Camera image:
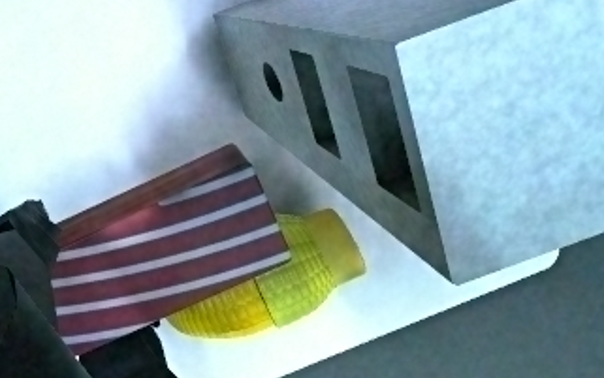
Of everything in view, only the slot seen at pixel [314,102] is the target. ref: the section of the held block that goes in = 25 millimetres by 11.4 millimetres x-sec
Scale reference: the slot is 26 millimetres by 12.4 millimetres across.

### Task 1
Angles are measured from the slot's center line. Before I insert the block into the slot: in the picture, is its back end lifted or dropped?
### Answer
Dropped

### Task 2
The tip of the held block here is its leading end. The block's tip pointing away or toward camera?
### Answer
toward

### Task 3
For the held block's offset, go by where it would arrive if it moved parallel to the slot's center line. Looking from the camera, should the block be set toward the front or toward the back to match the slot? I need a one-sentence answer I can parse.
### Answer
It should be set toward the back.

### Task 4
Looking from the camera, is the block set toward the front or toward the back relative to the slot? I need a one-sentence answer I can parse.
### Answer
It is set toward the front.

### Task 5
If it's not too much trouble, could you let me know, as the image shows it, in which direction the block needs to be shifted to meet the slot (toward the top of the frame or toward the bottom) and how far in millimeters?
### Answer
Toward the top of the frame, 15.8 mm

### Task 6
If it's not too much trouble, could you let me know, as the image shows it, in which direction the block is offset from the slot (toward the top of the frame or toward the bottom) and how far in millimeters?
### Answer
Toward the bottom of the frame, 15.8 mm

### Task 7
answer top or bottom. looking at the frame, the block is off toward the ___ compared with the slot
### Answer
bottom
